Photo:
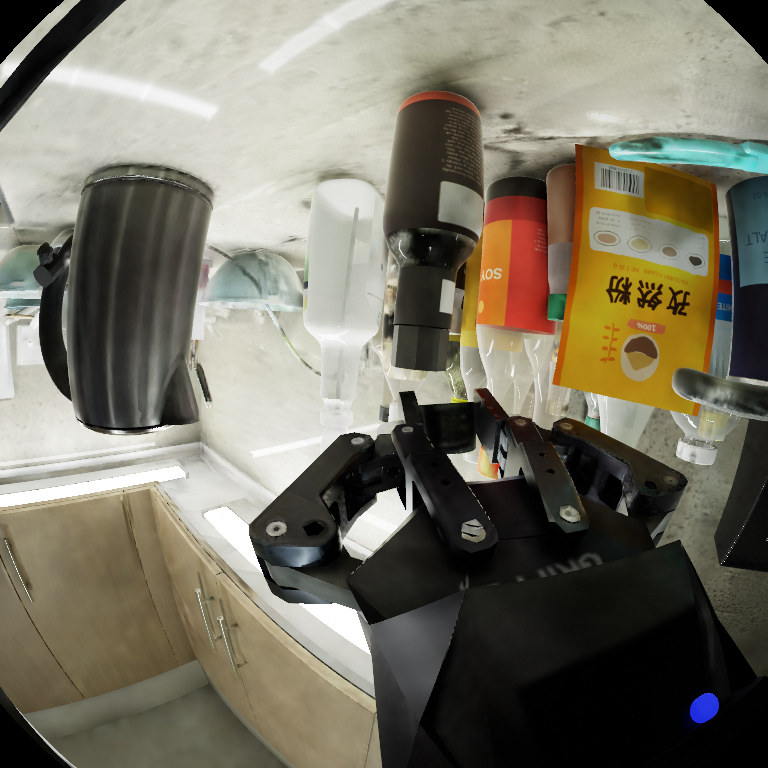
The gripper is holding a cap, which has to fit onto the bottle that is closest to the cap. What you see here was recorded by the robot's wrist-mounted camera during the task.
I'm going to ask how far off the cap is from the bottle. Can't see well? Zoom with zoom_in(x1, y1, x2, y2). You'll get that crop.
zoom_in(360, 310, 540, 490)
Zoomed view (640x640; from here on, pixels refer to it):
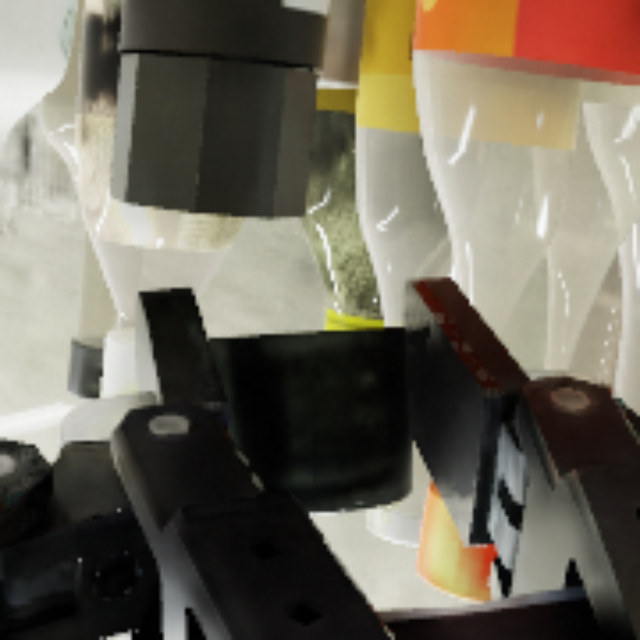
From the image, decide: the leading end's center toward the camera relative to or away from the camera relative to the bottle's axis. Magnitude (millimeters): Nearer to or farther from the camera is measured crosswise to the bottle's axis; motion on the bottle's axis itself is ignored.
Unclear from this view: probably between 16.0 mm toward and 7.0 mm away. A closer look or another angle would help.
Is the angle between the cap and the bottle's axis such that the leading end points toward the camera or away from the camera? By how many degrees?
Away, 11.2 deg
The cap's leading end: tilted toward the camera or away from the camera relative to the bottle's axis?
Away
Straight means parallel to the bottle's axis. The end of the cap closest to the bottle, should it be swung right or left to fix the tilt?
It should be swung right.
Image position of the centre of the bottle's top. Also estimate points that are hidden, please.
[206, 206]
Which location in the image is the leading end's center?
[292, 333]
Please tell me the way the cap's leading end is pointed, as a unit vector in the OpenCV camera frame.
[-0.06, -1.00, 0.08]
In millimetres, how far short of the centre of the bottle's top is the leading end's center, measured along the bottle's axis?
16.6 mm
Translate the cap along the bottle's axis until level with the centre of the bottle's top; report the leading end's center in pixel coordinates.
[304, 218]
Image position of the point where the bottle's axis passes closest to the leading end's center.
[195, 318]
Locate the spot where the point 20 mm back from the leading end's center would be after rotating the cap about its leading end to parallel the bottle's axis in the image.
[275, 467]
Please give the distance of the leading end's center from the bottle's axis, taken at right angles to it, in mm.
14.7 mm
